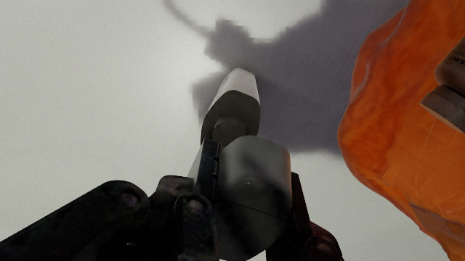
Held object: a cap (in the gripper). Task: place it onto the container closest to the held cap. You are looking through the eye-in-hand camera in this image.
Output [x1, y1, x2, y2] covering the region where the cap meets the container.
[170, 70, 350, 250]
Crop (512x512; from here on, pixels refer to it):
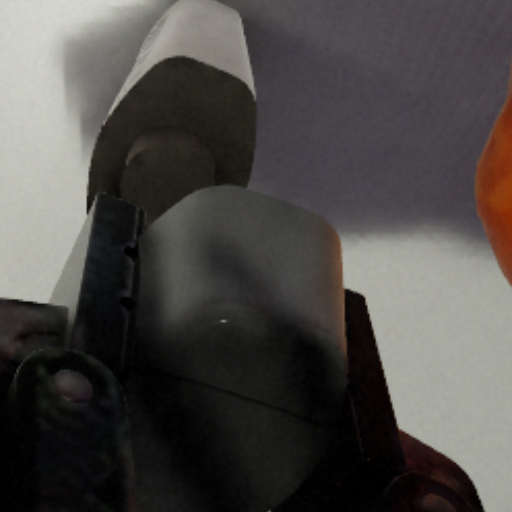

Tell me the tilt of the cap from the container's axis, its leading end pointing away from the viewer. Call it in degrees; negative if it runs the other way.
-19

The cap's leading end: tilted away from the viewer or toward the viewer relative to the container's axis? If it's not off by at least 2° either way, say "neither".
Toward

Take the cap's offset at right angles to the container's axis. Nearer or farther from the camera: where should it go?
nearer

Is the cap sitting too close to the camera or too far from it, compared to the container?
Too far

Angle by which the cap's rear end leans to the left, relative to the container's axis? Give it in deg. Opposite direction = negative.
1
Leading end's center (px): (212, 313)
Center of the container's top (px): (167, 189)
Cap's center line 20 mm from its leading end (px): (205, 426)
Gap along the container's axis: 49 mm
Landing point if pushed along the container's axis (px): (213, 196)
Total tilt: 19°
